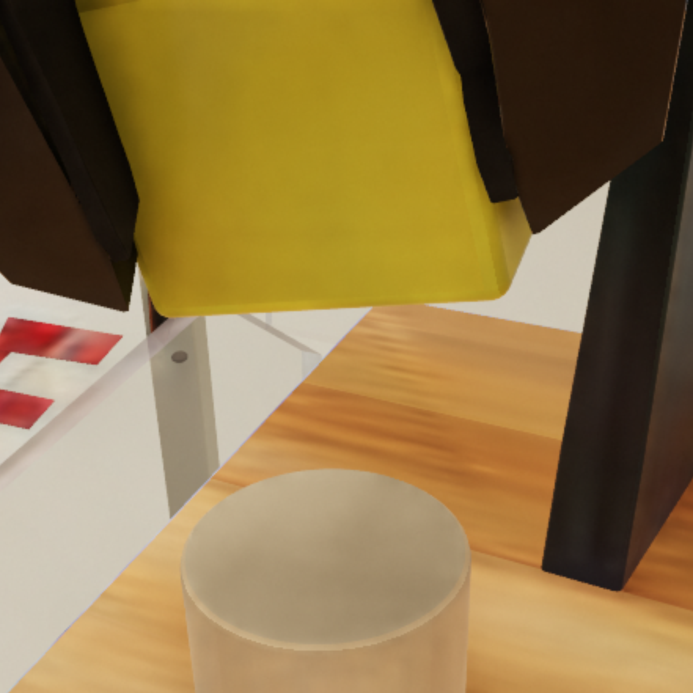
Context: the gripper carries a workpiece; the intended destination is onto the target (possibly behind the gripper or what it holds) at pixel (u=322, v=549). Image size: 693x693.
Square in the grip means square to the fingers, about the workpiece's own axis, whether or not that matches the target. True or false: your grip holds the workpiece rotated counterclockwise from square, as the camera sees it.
False

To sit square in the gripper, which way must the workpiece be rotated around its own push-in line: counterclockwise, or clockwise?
It must be rotated counterclockwise, by 13 degrees.

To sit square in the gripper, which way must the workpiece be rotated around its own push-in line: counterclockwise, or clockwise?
It must be rotated counterclockwise, by 13 degrees.

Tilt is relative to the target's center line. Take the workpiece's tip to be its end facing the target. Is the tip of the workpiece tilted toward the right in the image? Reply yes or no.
yes

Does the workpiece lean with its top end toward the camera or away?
toward

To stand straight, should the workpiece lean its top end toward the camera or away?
away

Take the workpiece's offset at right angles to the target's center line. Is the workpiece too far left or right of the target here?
right

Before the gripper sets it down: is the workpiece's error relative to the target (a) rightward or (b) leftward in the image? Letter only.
a
